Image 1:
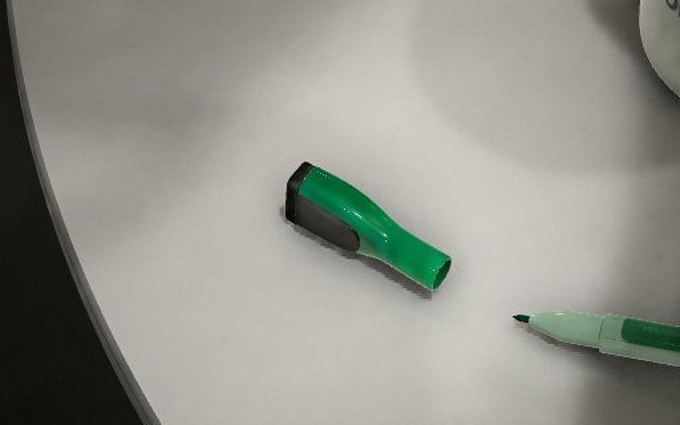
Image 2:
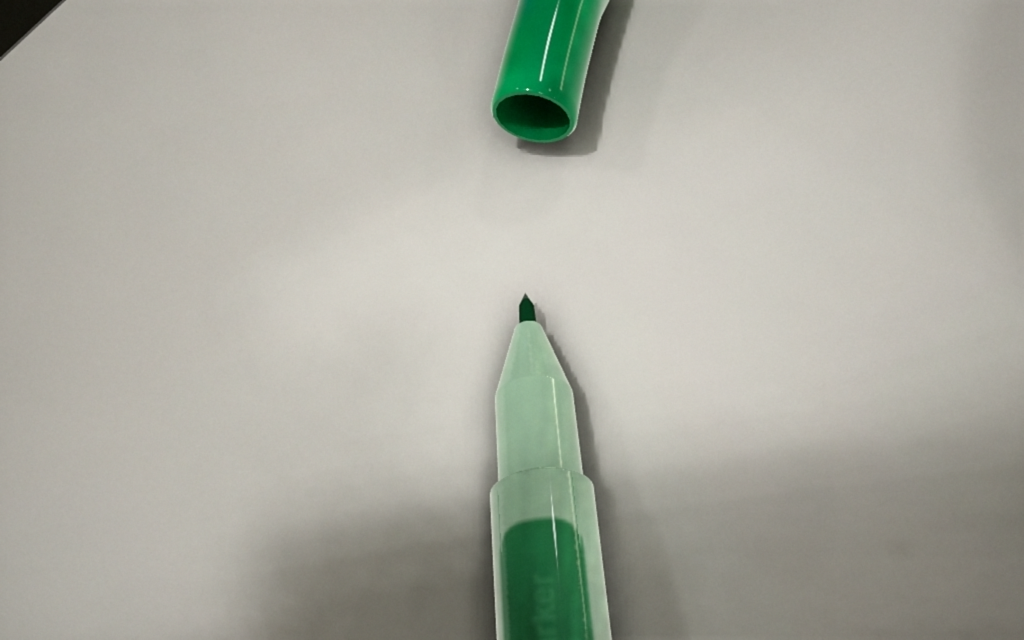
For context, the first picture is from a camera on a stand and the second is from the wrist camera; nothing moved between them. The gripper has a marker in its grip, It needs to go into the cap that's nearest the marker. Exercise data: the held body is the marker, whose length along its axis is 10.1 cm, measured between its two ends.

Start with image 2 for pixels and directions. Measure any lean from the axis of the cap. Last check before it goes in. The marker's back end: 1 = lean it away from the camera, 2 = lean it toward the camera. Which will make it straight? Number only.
1
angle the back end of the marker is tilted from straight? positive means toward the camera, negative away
+14.8°
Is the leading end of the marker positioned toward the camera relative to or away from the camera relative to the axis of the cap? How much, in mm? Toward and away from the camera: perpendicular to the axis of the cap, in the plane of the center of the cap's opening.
Away, 3.8 mm
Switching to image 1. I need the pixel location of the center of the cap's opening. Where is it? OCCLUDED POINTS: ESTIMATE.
(441, 274)
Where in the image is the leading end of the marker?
(511, 316)
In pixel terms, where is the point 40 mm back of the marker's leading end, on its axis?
(660, 342)
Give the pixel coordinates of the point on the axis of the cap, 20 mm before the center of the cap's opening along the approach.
(505, 311)
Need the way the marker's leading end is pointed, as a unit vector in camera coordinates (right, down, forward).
[-0.95, -0.16, 0.29]
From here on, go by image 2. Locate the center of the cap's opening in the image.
(532, 118)
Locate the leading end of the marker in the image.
(525, 292)
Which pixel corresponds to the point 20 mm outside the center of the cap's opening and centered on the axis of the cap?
(499, 265)
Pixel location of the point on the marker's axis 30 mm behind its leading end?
(545, 539)
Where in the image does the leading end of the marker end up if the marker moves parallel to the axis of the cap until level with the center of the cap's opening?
(557, 141)
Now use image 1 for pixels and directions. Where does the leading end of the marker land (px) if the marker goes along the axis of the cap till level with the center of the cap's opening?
(445, 278)
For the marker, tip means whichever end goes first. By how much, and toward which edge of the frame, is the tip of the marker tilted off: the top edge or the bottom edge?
19.5° toward the bottom edge
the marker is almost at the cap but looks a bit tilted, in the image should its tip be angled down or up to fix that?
its tip should be angled up.
